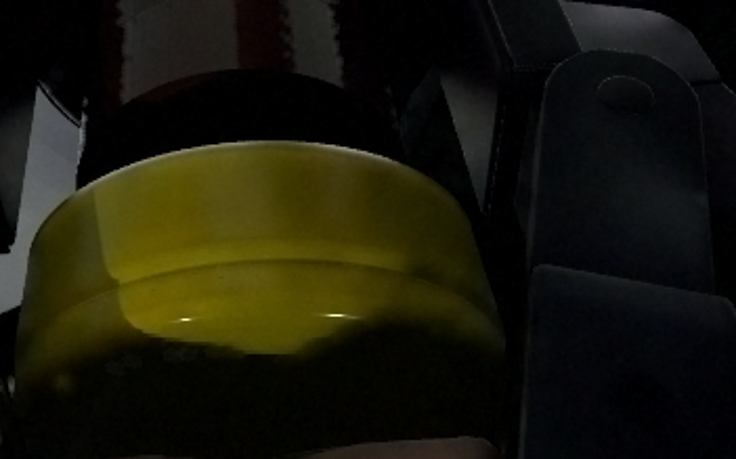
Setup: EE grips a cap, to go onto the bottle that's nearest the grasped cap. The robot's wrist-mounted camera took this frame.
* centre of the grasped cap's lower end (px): [249, 270]
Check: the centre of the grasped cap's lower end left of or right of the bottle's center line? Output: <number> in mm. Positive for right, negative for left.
0
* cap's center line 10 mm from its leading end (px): [258, 378]
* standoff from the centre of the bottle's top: 10 mm
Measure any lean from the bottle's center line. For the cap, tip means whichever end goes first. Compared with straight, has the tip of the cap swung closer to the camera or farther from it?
closer
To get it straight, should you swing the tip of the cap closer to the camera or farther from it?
farther
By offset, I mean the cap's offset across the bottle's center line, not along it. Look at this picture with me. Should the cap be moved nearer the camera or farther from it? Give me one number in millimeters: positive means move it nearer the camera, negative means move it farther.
-1 mm
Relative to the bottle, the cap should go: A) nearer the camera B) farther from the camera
B
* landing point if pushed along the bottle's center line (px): [244, 185]
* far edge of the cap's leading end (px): [255, 363]
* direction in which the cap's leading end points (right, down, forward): [-0.03, -0.75, 0.67]
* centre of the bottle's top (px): [241, 189]
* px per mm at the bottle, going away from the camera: 6.7
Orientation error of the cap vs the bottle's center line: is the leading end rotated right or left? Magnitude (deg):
0°
